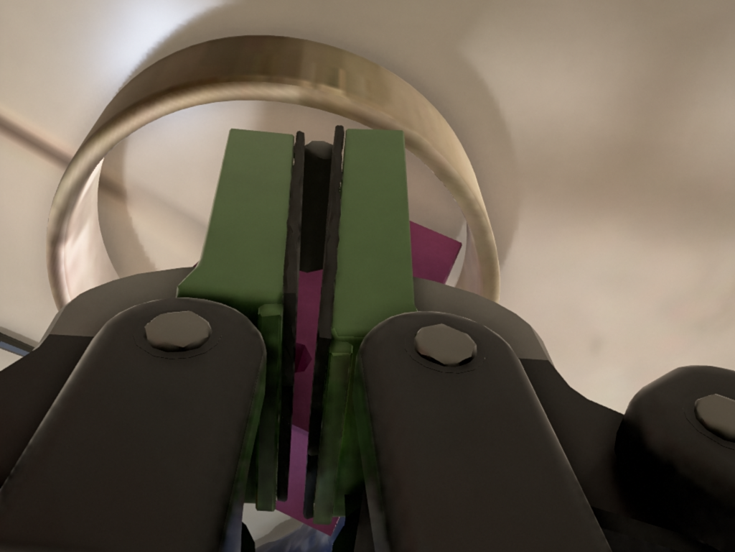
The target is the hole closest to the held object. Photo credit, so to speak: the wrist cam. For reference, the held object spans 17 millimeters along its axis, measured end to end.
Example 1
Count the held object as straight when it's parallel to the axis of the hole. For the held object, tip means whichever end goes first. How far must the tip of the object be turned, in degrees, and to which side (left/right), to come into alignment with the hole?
6 degrees, left

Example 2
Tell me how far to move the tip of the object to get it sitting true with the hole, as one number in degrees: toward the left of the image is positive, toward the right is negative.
6°

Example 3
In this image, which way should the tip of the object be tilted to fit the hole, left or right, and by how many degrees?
Left, 6 degrees

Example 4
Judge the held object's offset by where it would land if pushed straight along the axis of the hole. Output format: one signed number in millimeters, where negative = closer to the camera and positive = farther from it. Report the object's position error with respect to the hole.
3.9
